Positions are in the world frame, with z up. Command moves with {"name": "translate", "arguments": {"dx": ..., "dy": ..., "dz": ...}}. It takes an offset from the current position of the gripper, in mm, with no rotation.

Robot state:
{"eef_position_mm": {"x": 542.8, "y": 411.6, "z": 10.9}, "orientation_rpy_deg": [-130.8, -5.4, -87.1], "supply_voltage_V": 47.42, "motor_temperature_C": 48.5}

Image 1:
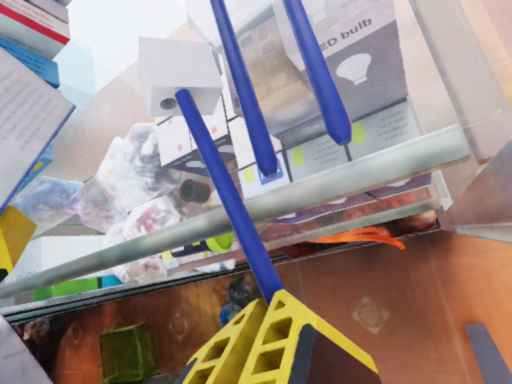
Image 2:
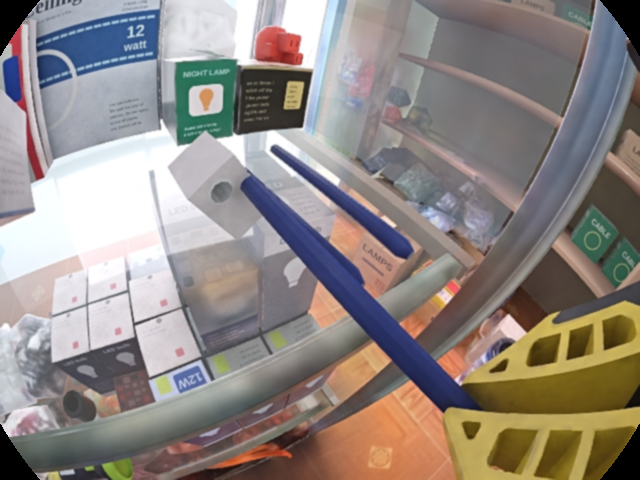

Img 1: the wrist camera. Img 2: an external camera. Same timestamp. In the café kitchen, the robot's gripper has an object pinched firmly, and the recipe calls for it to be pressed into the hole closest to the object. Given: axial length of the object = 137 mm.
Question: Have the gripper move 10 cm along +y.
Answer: {"name": "translate", "arguments": {"dx": 0.0, "dy": 100.0, "dz": 0.0}}
